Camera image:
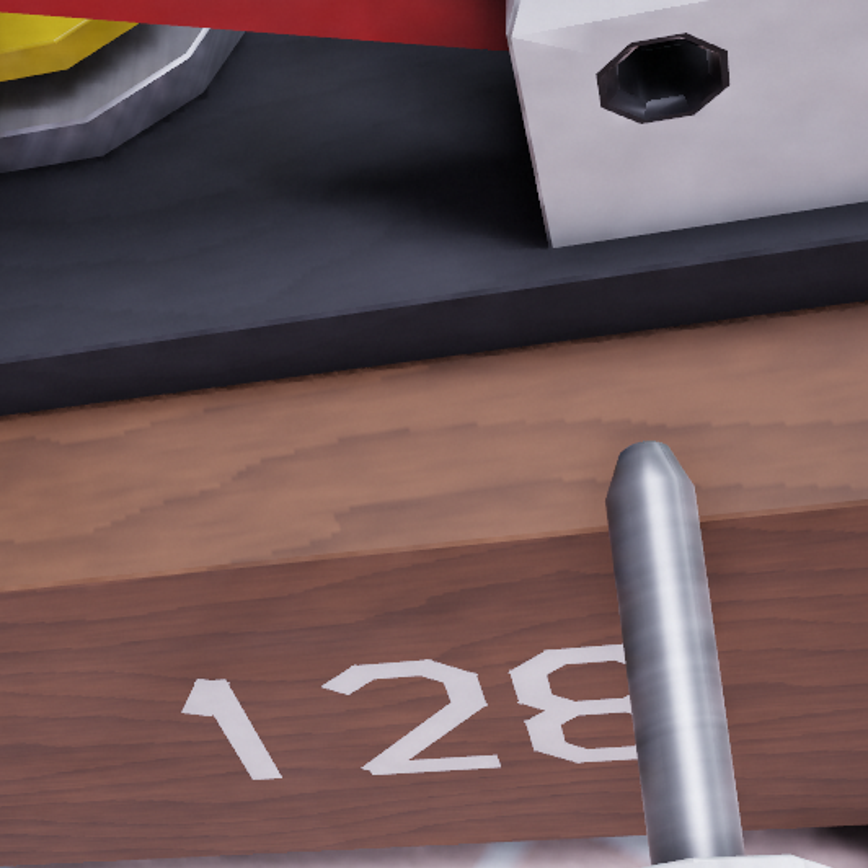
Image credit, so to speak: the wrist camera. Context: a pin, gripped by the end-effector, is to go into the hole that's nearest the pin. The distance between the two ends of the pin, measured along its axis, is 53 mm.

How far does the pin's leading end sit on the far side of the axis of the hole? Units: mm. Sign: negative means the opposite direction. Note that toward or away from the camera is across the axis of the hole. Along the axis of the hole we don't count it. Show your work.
Leading end at [643, 447], hole at [662, 79]
Gap along the axis ≈ 29.2 mm
Pushed straight in, it lands at [628, 55]
Its miss has a component of 28.0 px closer to the camera
Scale that way ≈ 10.51 px/mm
Offset = 28.0 / 10.51 = 2.7 mm
Answer: -2.7

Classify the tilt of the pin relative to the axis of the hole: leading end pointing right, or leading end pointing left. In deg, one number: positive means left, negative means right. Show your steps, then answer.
Leading end at [643, 447]
20 mm back along its center line: [686, 775]
If it were straight, that would be at [655, 758]
The difference has a component of 30.4 px right
At about 18.95 px/mm, that's 30.4 / 18.95 = 1.6 mm
Its tail end leans asin(1.6 / 20) = 5° that way, so its leading end points left
Answer: 5

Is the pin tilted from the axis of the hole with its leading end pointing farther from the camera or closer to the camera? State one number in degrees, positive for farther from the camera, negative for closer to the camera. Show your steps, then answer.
If it were straight, the pin would be seen about 59° from end-on
It's seen about 68° from end-on
Its tail end leans 68 - 59 = 9° farther from the camera, so its leading end points closer to the camera
Answer: -9
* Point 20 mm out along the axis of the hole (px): [674, 338]
